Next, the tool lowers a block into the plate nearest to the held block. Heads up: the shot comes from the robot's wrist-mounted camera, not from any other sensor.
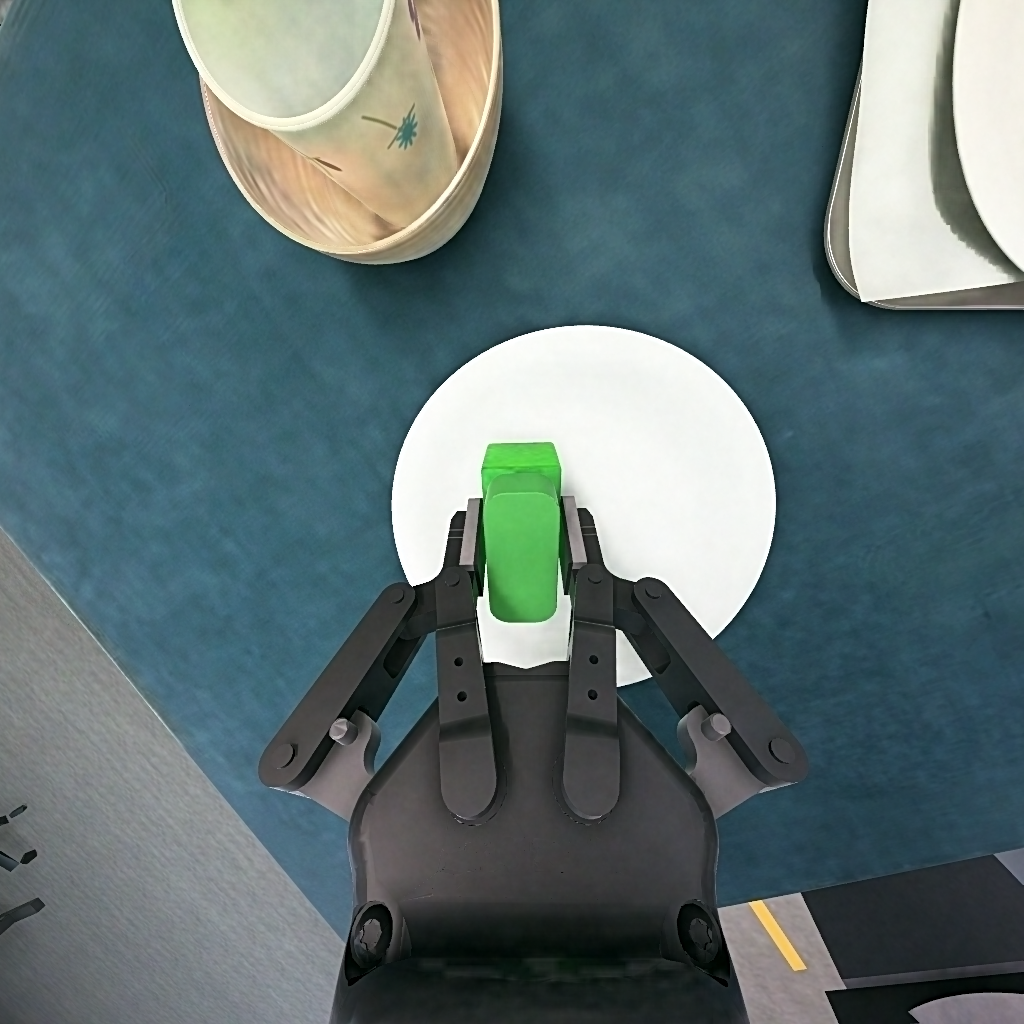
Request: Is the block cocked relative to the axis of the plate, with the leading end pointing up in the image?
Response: Yes
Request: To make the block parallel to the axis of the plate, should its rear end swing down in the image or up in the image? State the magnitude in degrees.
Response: Up, 12.6°
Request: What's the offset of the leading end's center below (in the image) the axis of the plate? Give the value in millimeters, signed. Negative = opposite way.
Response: -17.6
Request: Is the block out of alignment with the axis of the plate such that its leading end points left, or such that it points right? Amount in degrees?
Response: Left, 9.0°
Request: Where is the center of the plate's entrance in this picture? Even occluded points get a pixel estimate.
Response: (566, 530)
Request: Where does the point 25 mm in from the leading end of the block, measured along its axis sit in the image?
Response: (521, 524)
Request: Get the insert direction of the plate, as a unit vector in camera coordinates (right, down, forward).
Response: [0.18, -0.23, 0.96]
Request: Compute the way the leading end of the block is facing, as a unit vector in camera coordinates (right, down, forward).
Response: [0.02, -0.44, 0.90]
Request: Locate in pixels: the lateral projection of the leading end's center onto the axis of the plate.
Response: (565, 536)
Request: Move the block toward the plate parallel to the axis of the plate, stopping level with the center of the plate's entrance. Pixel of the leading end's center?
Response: (524, 498)
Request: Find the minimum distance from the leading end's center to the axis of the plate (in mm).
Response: 29.4 mm
